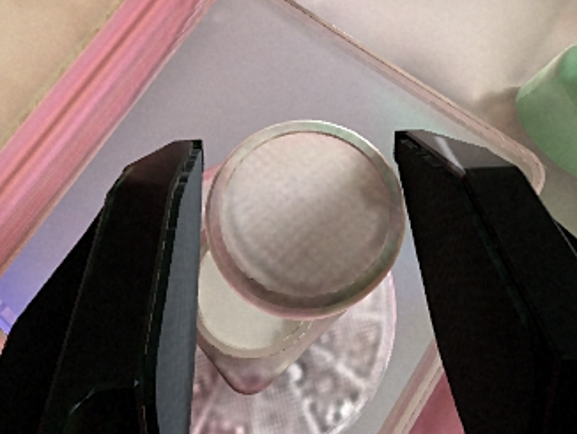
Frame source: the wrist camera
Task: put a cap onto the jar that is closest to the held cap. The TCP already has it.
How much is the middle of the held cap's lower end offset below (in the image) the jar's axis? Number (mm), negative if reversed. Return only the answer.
-9.9
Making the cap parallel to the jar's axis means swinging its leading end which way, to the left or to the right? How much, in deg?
right, 2°
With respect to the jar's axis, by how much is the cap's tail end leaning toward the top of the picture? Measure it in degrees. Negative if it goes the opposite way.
11
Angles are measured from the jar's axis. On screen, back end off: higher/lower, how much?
Higher, 11°
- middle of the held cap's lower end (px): (304, 220)
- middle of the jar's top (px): (254, 284)
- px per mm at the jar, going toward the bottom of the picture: 5.7
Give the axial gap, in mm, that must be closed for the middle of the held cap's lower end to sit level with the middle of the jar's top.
Hard to tell when looking along the axis: roughly 19 to 33 mm. A side view would help.
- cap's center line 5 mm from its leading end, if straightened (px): (304, 217)
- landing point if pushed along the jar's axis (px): (302, 229)
